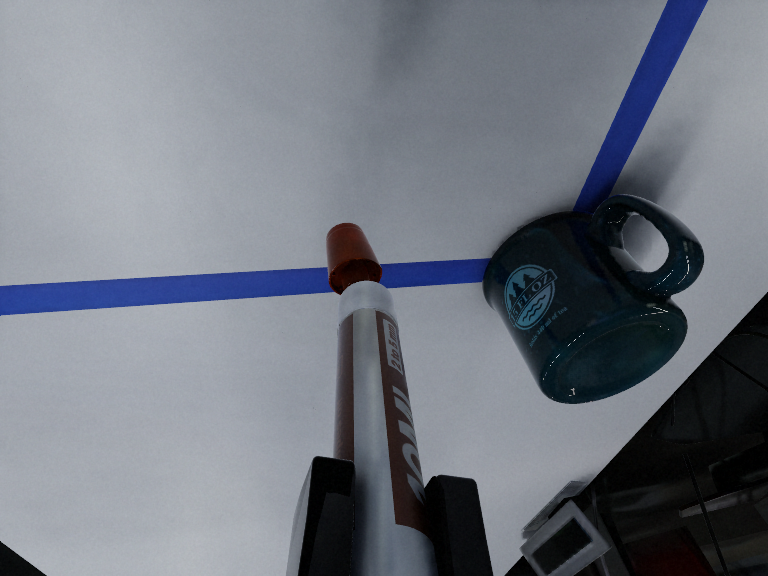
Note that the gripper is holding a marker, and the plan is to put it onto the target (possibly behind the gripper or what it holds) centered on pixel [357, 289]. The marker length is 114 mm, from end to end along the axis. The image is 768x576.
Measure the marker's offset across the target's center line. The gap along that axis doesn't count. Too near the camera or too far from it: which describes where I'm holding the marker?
Too near the camera.
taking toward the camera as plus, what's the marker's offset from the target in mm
+1.7 mm
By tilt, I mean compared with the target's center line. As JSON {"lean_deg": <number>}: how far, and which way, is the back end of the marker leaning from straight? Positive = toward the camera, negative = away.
{"lean_deg": 17}
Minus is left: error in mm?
1.4 mm
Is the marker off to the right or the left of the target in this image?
The right
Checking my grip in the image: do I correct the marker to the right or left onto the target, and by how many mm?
Left, 1.4 mm
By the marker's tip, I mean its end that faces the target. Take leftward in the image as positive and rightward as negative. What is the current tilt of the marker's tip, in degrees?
-6°
